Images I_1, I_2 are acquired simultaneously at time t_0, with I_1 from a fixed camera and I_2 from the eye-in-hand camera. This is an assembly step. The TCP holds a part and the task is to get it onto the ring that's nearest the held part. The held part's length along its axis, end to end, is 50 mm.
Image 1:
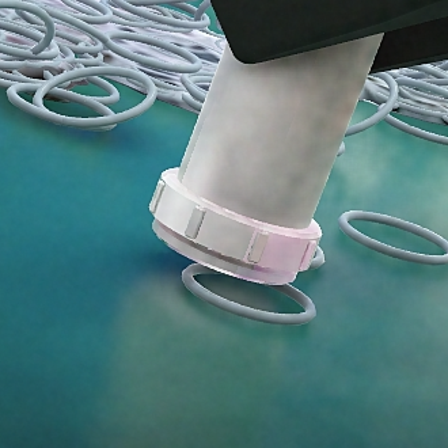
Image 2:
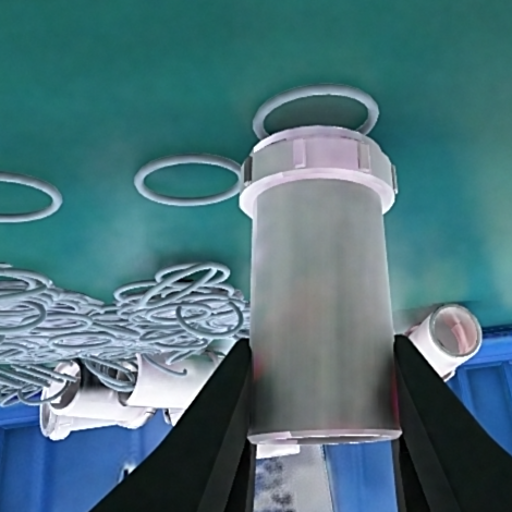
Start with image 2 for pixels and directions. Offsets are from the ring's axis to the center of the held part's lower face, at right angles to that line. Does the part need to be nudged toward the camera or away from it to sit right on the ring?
Toward it

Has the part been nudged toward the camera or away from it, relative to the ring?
Away from it

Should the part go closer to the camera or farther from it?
Closer

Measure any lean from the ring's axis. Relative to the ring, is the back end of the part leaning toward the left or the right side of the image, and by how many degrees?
Toward the left side, 5 degrees

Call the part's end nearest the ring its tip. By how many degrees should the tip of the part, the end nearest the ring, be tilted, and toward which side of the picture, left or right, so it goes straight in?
5° to the left

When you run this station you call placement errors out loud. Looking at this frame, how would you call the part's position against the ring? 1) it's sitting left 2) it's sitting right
1

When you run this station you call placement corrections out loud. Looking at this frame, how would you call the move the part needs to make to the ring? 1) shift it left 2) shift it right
2

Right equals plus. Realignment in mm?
1 mm
